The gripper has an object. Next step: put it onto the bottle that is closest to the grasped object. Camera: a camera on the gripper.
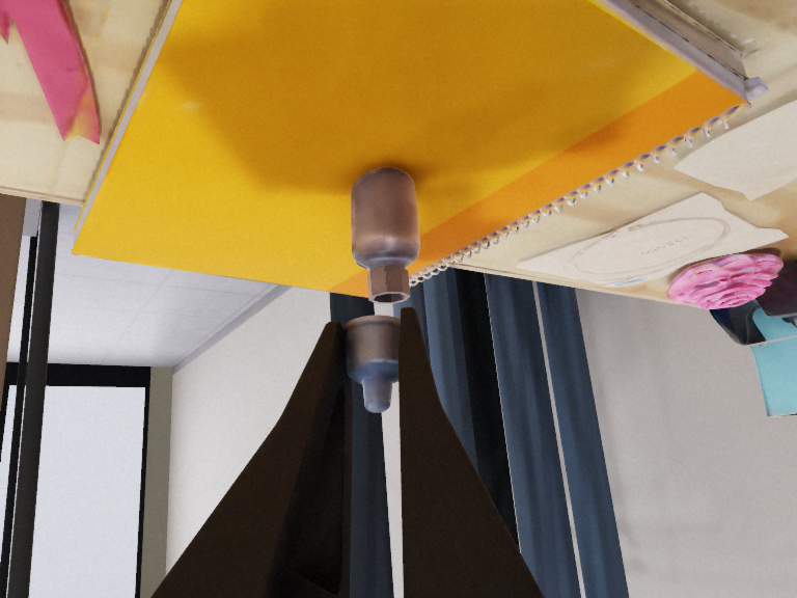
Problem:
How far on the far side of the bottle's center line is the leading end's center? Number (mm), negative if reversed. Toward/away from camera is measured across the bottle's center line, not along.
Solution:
-22.3
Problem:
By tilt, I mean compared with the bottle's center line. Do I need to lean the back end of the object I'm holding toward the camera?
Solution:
No.
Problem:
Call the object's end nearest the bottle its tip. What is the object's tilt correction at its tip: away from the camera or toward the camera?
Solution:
The tip needs 12.0° toward the camera.
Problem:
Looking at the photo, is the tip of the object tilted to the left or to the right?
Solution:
To the right.
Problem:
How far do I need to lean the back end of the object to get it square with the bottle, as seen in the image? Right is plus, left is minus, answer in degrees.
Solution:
2.1°
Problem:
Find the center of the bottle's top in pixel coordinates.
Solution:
x=389, y=298
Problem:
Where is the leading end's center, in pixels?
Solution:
x=375, y=328
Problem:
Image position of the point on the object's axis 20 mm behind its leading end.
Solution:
x=377, y=402
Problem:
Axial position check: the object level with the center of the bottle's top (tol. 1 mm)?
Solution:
No
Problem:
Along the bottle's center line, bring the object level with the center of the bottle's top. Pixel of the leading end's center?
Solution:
x=371, y=275
